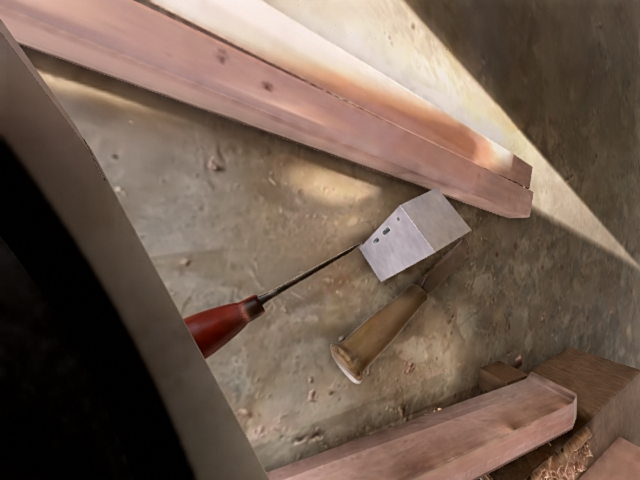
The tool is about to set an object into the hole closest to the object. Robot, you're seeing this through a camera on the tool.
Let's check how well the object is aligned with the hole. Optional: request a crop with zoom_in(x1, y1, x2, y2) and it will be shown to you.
zoom_in(300, 190, 400, 290)
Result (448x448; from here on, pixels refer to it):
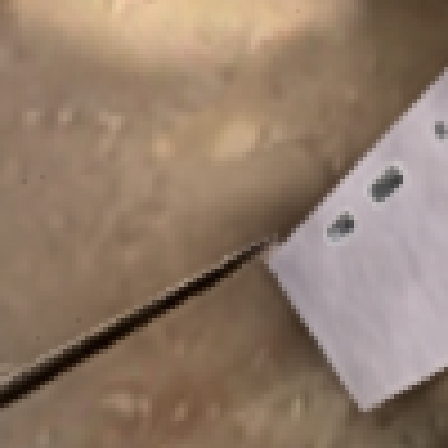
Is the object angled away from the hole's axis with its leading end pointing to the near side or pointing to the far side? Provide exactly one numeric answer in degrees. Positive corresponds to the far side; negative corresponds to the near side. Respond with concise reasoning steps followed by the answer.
Leading end at (277, 240)
30 mm back along its center line: (138, 315)
If it were straight, that would be at (136, 312)
The difference has a component of 0.6 px to the far side
At about 2.1 px/mm, that's 0.6 / 2.1 = 0.3 mm
Its back end leans asin(0.3 / 30) = 1° that way, so its leading end points to the near side
Answer: -1
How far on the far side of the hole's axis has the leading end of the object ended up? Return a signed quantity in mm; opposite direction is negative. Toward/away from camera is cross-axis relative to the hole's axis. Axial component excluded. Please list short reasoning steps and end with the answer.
Leading end at (277, 240), hole at (385, 184)
Gap along the axis ≈ 25.8 mm
Pushed straight in, it lands at (386, 184)
Its miss has a component of 0.4 px to the near side
Scale that way ≈ 3.23 px/mm
Offset = 0.4 / 3.23 = 0.1 mm
Answer: -0.1
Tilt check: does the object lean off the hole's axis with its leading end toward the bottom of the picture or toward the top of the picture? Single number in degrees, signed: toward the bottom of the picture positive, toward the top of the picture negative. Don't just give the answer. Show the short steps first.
Leading end at (277, 240)
30 mm back along its center line: (138, 315)
If it were straight, that would be at (136, 312)
The difference has a component of 3.7 px toward the bottom of the picture
At about 5.98 px/mm, that's 3.7 / 5.98 = 0.6 mm
Its back end leans asin(0.6 / 30) = 1° that way, so its leading end points toward the top of the picture
Answer: -1
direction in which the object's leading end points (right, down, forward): [0.84, -0.42, 0.34]
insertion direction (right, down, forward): [0.85, -0.40, 0.35]
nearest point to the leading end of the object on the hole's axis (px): (276, 240)
